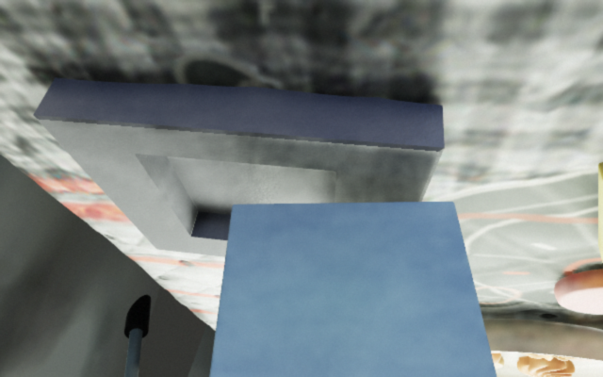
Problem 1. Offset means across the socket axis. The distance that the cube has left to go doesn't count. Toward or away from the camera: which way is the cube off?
Toward the camera
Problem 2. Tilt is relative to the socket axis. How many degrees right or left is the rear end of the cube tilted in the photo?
6° right.
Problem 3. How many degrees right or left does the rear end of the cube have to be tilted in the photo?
6° left.
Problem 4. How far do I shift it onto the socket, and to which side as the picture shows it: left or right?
32.4 mm to the left
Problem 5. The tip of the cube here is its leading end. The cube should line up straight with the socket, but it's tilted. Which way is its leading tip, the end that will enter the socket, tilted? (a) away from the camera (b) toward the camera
a
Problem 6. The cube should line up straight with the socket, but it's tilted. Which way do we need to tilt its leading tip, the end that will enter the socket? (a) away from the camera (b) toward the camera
b
